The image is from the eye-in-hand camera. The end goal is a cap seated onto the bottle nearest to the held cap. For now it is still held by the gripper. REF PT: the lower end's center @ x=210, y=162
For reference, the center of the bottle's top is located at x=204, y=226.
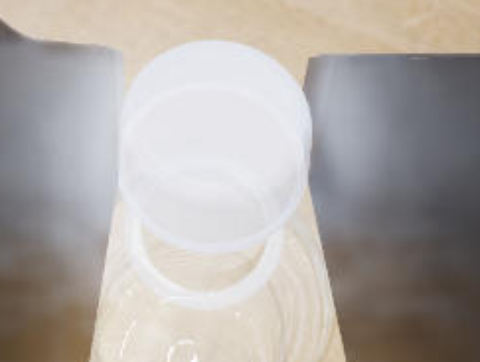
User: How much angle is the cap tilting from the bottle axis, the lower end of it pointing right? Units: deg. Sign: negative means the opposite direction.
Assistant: 0
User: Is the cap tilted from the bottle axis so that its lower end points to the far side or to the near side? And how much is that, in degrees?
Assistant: 6 deg to the near side
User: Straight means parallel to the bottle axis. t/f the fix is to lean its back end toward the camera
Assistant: true
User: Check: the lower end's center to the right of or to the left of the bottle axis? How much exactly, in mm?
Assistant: 0.4 mm left
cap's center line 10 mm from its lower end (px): x=215, y=128
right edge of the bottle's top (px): x=285, y=238
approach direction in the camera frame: [-0.02, 0.47, 0.88]
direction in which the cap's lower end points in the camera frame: [-0.04, 0.56, 0.83]
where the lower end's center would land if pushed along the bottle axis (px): x=201, y=228
